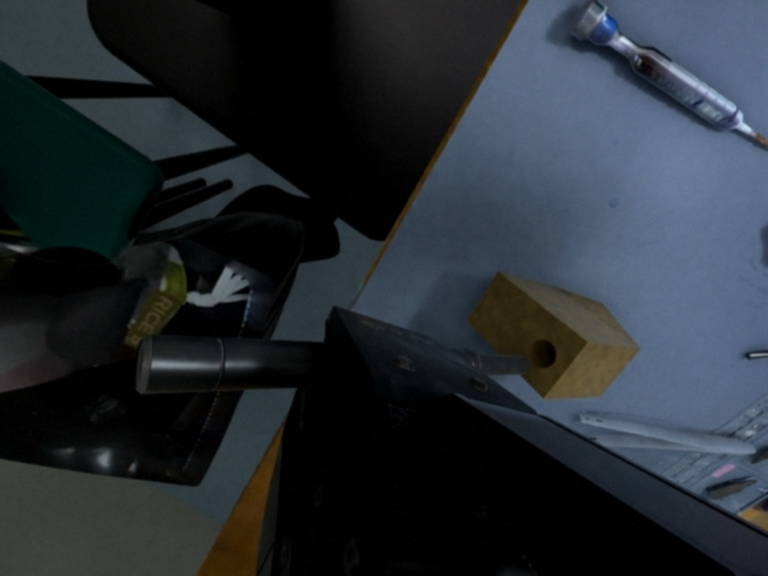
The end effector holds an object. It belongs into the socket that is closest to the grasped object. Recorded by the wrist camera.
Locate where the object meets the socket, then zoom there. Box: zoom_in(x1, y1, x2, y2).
zoom_in(460, 310, 590, 440)
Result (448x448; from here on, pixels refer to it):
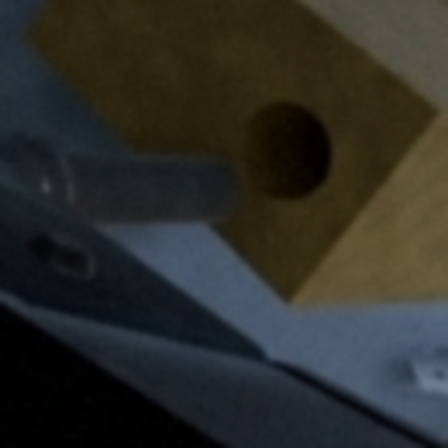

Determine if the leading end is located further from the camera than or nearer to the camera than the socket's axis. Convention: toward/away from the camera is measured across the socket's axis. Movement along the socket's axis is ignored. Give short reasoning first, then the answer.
Leading end at (218, 190), socket at (284, 151)
Gap along the axis ≈ 13.8 mm
Pushed straight in, it lands at (290, 193)
Its miss has a component of 5.6 px nearer to the camera
Scale that way ≈ 8.42 px/mm
Offset = 5.6 / 8.42 = 0.7 mm
Answer: nearer

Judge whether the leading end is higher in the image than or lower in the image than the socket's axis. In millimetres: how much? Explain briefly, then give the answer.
Leading end at (218, 190), socket at (284, 151)
Gap along the axis ≈ 13.8 mm
Pushed straight in, it lands at (290, 193)
Its miss has a component of 41.9 px toward the bottom of the picture
Scale that way ≈ 9.16 px/mm
Offset = 41.9 / 9.16 = 4.6 mm
Answer: 4.6 mm lower

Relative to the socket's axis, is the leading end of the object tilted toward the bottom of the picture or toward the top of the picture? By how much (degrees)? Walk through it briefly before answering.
Leading end at (218, 190)
20 mm back along its center line: (101, 189)
If it were straight, that would be at (97, 184)
The difference has a component of 4.8 px toward the bottom of the picture
At about 10.67 px/mm, that's 4.8 / 10.67 = 0.4 mm
Its rear end leans asin(0.4 / 20) = 1° that way, so its leading end points toward the top of the picture
Answer: 1 degree up

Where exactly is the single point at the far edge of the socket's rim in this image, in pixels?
(239, 148)

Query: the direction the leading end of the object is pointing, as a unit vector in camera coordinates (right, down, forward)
[0.78, 0.12, 0.62]

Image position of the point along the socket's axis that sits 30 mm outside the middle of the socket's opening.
(117, 137)
